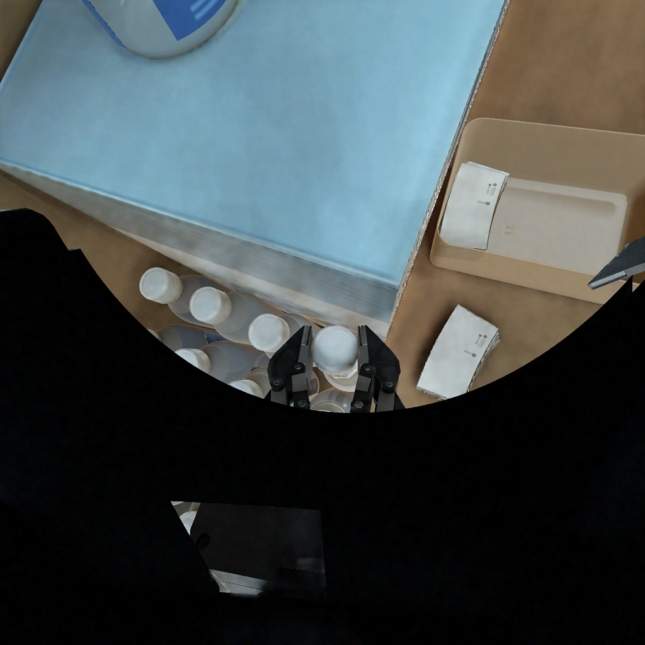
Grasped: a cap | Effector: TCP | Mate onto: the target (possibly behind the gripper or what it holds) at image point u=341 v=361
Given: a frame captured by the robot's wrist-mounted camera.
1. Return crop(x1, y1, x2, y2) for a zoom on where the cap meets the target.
crop(300, 300, 400, 400)
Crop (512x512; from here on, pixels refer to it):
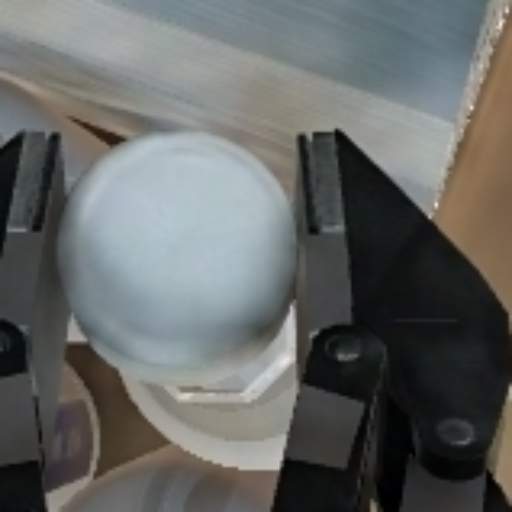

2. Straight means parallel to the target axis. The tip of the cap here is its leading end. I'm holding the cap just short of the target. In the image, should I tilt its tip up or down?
Up

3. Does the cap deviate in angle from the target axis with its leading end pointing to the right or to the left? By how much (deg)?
Left, 7°

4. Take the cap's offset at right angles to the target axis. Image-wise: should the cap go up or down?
Down

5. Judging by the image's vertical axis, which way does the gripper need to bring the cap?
Down

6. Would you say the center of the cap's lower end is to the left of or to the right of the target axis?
Left
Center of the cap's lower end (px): (180, 270)
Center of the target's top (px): (211, 317)
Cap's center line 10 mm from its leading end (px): (177, 254)
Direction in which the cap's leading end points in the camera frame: [0.07, 0.31, 0.95]

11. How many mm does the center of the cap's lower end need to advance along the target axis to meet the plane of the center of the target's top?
Unclear from nearly end-on: probably 14 to 37 mm. A side view would help.
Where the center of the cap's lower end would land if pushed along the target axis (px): (198, 277)
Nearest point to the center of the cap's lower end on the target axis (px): (193, 315)
